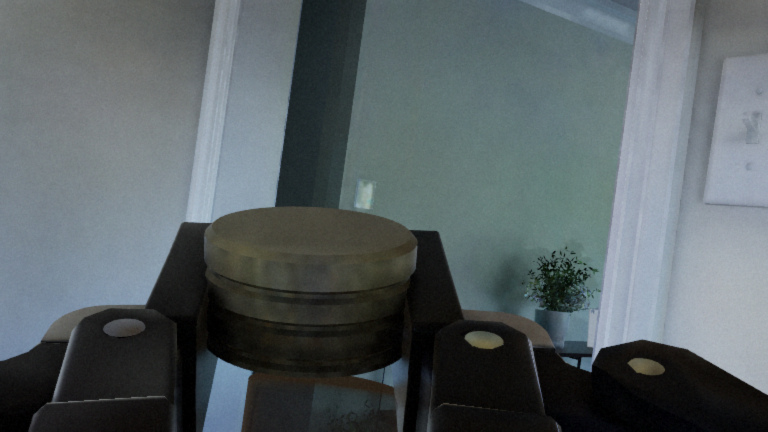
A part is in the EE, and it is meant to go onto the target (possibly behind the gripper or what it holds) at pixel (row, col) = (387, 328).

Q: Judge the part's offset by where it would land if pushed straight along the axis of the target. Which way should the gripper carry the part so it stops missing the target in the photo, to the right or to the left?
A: It should carry it to the right.
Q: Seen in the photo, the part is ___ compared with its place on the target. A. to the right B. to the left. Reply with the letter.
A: B
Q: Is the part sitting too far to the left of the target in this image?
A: Yes
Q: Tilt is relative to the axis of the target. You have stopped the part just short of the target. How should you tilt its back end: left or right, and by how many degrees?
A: Right, 4.4°
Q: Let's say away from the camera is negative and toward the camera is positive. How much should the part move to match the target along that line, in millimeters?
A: -4 mm
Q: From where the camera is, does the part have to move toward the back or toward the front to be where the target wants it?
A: back
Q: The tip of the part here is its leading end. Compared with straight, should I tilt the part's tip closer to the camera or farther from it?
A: Closer to the camera.
